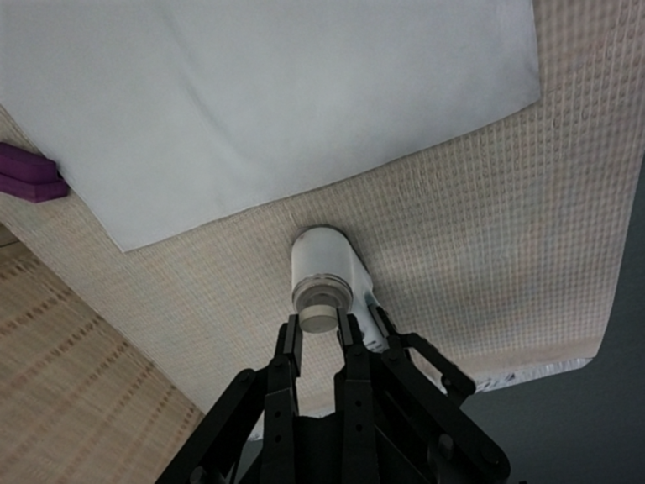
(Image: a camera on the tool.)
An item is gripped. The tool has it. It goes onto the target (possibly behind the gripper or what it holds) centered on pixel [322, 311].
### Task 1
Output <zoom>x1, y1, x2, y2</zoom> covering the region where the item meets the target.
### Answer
<zoom>280, 250, 380, 350</zoom>
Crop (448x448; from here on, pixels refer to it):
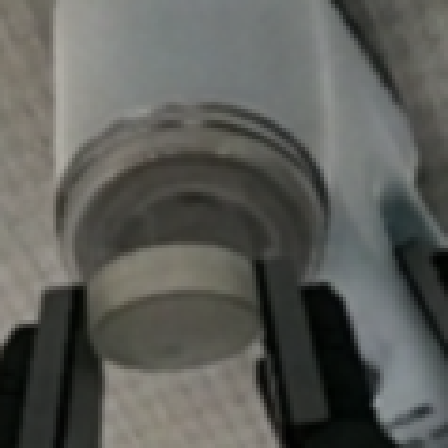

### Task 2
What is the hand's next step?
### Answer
Swing the item's back end 6° left and 19° closer to the camera, pivoting on its leading end. Shift the item 3.5 mm right and 8.3 mm farther from the camera. Then slide it straight on.

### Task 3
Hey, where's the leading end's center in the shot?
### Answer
[173, 289]

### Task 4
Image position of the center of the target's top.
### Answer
[192, 274]

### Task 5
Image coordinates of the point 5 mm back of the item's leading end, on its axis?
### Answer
[175, 316]

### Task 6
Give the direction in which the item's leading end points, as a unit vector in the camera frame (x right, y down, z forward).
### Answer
[-0.10, -0.69, 0.72]

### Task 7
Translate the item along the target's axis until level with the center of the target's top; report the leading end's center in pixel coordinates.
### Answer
[174, 240]
